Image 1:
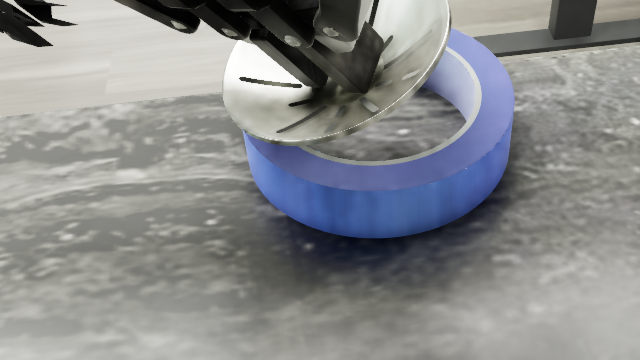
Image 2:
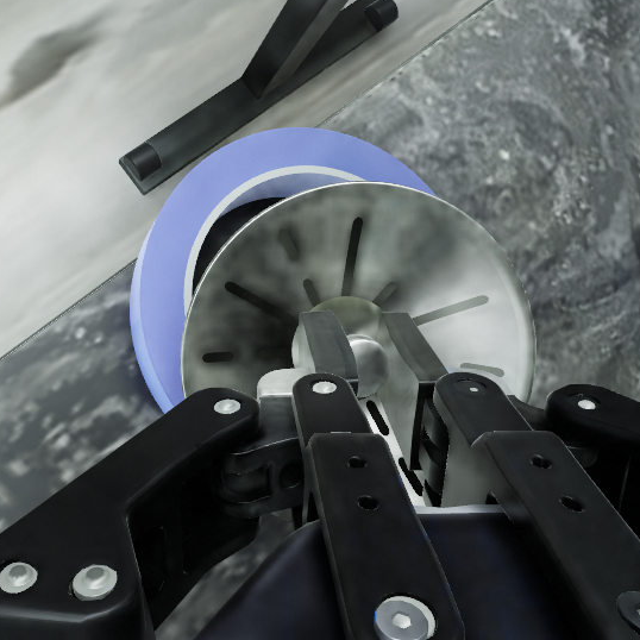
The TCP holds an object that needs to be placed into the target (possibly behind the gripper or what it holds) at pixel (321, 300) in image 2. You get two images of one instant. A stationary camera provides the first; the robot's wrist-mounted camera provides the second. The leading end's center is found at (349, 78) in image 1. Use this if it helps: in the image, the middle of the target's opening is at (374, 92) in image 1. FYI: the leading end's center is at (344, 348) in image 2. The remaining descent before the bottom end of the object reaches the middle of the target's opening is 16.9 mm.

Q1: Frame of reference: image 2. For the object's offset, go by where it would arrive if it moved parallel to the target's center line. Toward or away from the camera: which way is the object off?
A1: Toward the camera
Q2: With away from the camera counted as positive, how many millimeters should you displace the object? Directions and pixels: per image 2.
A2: 4.9 mm
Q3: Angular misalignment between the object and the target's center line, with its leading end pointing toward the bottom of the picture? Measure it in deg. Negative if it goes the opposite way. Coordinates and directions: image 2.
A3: -11.5
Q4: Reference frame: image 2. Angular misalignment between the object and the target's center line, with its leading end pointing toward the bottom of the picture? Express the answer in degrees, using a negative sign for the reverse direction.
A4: -11.5
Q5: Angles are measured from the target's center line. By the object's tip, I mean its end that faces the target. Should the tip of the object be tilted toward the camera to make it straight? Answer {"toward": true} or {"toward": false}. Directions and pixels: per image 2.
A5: {"toward": true}
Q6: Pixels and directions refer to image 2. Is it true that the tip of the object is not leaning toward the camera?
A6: Yes
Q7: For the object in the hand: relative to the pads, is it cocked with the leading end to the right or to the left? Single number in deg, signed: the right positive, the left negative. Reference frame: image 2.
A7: -2.0
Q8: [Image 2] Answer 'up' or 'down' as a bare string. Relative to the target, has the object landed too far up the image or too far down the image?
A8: down
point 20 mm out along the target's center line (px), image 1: (373, 49)
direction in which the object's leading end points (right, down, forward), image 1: [0.40, 0.57, 0.72]
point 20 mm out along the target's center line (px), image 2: (351, 289)
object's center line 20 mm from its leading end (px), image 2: (362, 364)
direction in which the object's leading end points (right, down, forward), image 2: [-0.03, -0.12, 0.99]
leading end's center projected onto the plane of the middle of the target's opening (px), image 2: (319, 352)
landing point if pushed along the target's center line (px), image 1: (351, 113)
